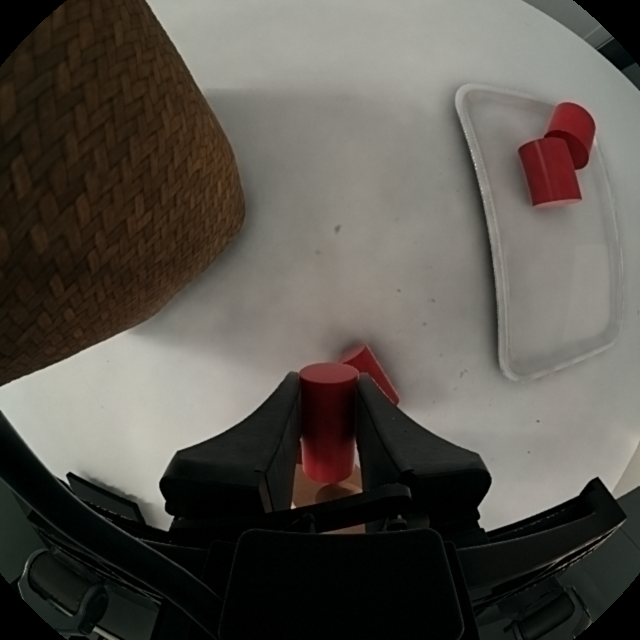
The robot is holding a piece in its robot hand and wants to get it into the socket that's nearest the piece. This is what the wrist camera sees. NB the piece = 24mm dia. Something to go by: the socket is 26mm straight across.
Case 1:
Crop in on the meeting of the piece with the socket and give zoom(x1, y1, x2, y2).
zoom(140, 320, 400, 580)
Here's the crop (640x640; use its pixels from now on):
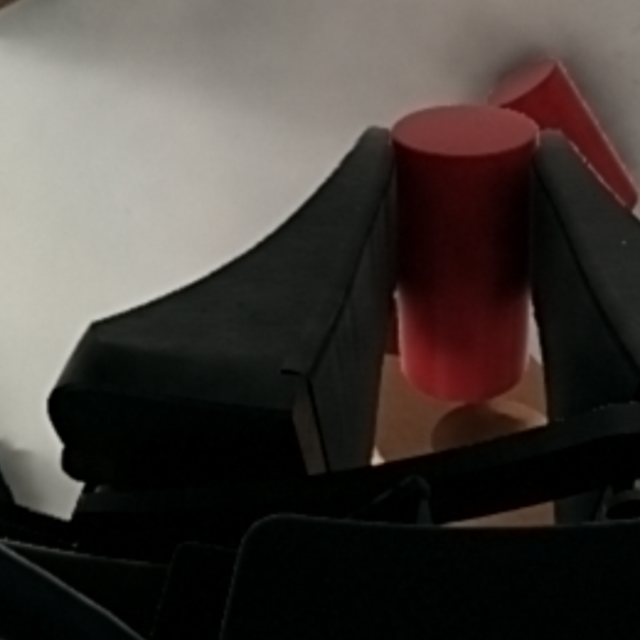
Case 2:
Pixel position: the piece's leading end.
x=464, y=362
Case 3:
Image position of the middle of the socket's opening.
x=493, y=439
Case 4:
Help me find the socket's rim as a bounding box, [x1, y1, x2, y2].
[431, 399, 556, 484]
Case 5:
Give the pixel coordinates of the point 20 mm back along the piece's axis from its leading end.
x=464, y=278
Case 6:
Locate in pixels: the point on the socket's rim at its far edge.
x=494, y=399
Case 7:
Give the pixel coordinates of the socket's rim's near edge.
x=493, y=484
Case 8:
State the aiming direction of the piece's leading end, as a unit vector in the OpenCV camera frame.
[0.01, 0.98, 0.18]
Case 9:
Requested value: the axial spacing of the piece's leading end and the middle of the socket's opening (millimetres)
22.3
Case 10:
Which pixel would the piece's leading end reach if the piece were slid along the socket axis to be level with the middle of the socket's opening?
x=463, y=440
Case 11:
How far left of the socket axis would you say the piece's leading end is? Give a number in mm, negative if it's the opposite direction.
+6.3
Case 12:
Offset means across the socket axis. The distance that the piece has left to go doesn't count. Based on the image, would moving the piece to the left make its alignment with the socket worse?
Yes
